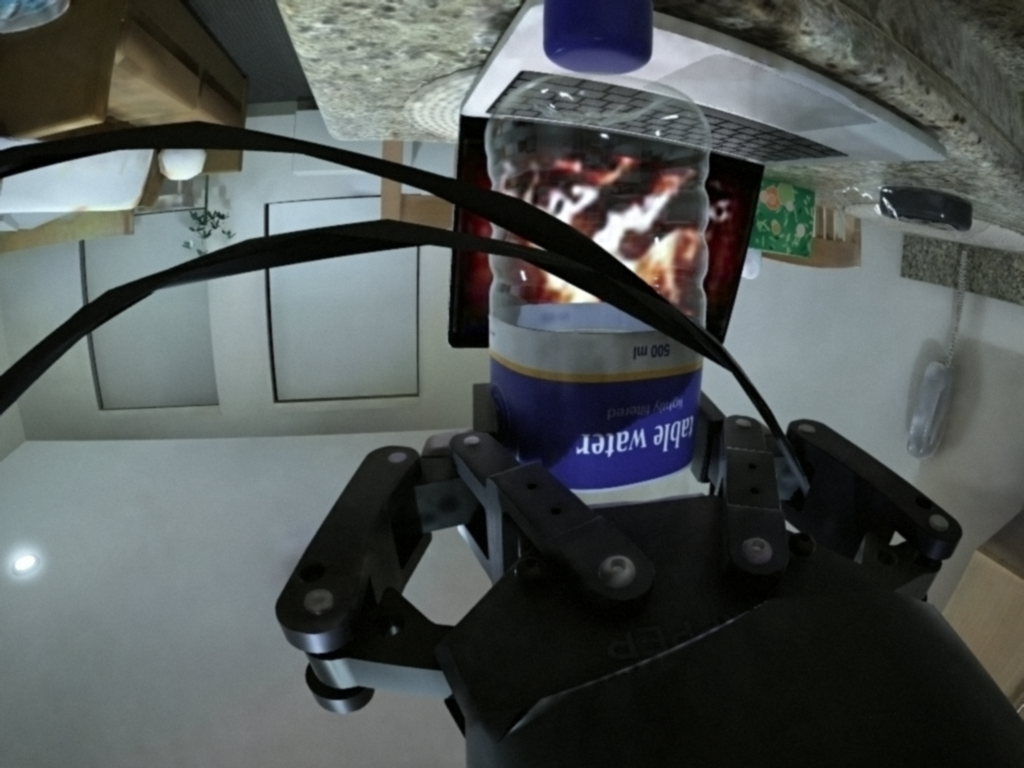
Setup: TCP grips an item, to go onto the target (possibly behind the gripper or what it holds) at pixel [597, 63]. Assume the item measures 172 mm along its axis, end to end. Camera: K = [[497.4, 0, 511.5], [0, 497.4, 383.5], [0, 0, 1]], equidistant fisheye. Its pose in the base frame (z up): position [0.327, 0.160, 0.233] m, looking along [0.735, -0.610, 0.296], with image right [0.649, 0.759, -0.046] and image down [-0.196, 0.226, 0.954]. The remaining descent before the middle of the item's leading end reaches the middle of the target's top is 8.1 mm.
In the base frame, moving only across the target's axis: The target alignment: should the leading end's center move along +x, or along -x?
-x
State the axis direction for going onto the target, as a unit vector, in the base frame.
[0.00, 0.00, -1.00]
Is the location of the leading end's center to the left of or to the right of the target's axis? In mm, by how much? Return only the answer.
1 mm left
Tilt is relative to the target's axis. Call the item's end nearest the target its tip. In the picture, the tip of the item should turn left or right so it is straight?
right
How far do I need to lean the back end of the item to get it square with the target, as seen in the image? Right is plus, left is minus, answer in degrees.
-3°
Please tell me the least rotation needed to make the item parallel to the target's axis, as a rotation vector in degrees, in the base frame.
[3, -1, 0]
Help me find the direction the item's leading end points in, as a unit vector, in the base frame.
[-0.02, -0.06, -1.00]
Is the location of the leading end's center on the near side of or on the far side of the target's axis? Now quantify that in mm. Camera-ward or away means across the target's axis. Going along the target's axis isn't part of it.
9 mm to the far side
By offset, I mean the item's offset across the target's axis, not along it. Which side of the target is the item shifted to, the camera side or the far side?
The far side, 9 mm.
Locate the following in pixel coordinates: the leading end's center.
[594, 97]
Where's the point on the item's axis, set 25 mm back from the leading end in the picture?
[595, 177]
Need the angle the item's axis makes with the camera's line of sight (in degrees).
73
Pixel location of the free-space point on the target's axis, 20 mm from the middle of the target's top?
[595, 128]
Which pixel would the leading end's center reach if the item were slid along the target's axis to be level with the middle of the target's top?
[595, 72]
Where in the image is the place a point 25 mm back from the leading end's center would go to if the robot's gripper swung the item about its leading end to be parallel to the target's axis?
[590, 177]
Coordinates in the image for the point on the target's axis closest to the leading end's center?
[596, 88]
